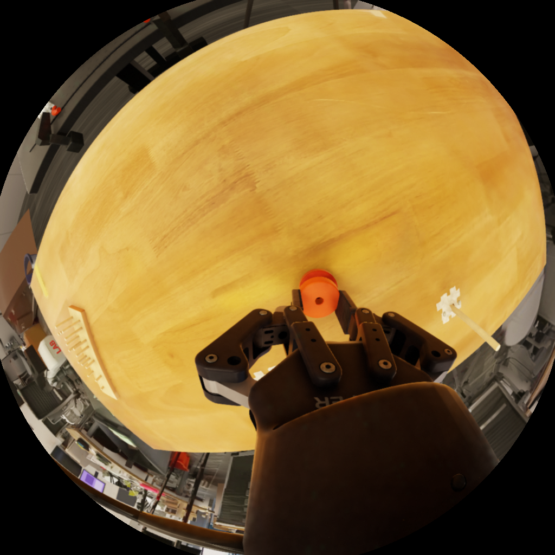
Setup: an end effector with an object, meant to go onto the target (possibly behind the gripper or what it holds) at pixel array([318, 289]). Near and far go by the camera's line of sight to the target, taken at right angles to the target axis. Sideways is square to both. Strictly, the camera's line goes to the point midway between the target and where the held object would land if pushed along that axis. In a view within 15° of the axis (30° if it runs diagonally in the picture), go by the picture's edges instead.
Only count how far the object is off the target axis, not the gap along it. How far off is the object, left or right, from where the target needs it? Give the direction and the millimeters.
2.8 mm left

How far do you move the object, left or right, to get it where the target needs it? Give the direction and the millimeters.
2.8 mm right

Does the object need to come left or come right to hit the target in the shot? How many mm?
Right, 2.8 mm

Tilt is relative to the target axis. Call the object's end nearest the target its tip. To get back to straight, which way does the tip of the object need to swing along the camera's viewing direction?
Away from the camera

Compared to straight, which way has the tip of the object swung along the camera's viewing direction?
Toward the camera
